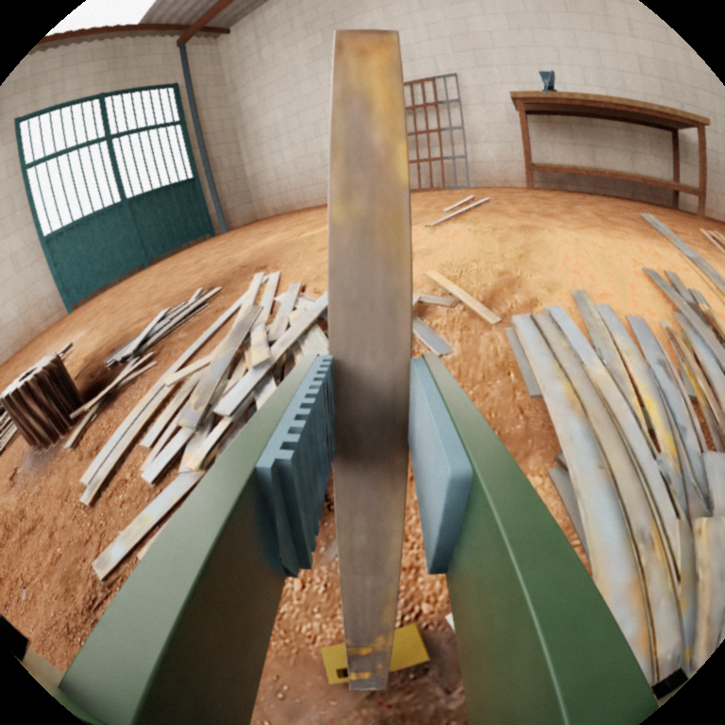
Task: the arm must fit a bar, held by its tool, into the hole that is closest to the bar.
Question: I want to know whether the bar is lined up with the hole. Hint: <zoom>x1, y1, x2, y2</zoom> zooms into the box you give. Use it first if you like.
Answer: <zoom>310, 605, 430, 725</zoom>
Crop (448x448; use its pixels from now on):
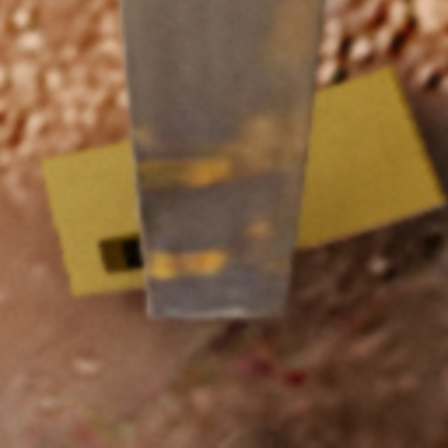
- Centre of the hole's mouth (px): [164, 245]
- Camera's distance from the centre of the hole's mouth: 22.3 cm
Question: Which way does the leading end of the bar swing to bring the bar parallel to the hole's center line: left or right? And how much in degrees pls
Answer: Right, 9°
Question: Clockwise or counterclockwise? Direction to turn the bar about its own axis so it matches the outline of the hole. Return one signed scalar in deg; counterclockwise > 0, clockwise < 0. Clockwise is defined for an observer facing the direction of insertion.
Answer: 12
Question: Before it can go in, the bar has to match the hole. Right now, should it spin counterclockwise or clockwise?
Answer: counterclockwise
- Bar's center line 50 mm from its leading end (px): [219, 173]
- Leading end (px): [217, 302]
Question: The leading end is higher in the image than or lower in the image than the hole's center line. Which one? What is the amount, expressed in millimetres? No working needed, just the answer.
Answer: Lower, 10.4 mm
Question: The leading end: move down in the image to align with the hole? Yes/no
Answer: No
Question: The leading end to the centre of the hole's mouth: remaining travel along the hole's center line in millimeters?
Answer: Can't tell exactly when looking along the axis: roughly 4 to 28 mm. A look from the side would settle it.
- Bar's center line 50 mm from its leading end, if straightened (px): [147, 317]
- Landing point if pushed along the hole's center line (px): [224, 300]
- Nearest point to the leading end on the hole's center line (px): [154, 244]
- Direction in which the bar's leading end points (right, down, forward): [0.01, 0.99, 0.16]
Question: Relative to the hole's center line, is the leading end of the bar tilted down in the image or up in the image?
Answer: Down
